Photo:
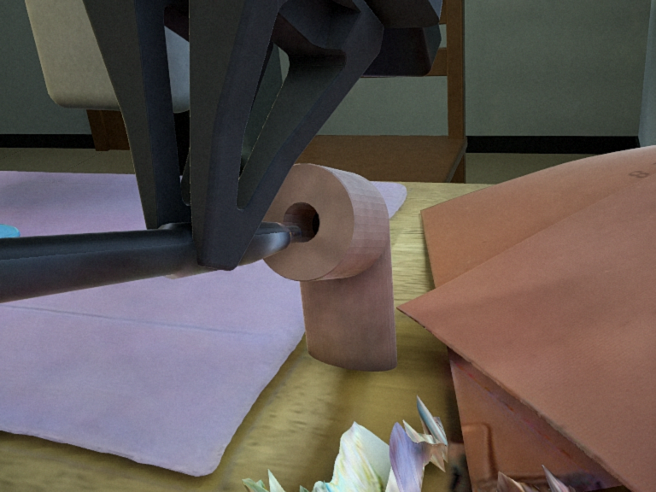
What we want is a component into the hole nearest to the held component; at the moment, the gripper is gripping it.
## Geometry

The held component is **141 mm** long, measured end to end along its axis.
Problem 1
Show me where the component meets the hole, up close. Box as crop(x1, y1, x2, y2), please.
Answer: crop(220, 180, 320, 280)
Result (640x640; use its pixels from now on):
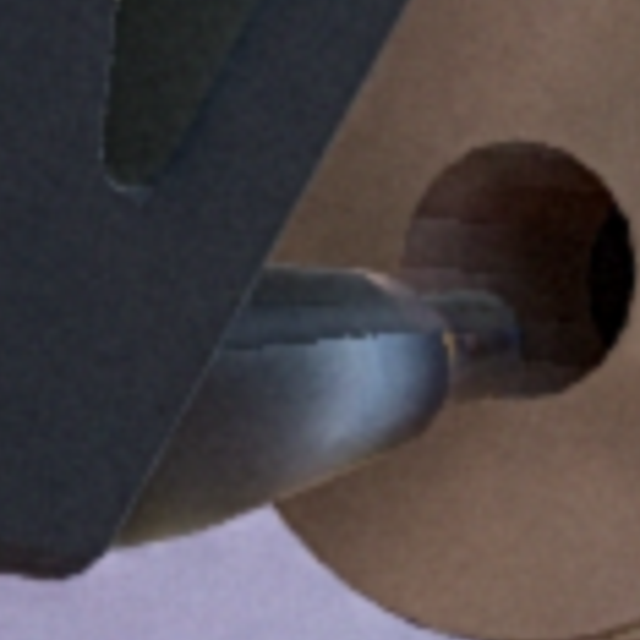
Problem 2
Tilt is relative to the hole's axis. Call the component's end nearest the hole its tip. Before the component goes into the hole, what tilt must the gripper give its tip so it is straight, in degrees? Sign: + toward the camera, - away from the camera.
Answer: +3°
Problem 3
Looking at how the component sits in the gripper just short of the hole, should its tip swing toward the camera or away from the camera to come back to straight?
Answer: Its tip should swing 3° toward the camera.
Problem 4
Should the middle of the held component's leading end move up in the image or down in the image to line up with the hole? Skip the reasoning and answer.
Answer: up
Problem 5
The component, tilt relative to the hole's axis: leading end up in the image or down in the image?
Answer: up
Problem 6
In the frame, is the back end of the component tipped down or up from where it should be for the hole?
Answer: down
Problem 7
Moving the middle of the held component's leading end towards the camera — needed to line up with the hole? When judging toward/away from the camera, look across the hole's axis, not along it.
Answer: yes
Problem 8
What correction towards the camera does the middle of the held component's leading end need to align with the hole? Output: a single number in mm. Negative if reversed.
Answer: 0.9
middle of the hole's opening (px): (517, 269)
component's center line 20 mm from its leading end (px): (277, 368)
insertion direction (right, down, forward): [0.44, 0.00, 0.90]
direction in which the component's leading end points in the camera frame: [0.40, -0.07, 0.91]
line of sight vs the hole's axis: 28°
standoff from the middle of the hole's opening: 2.5 mm
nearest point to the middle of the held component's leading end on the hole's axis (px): (493, 268)
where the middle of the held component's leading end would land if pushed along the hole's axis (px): (498, 345)
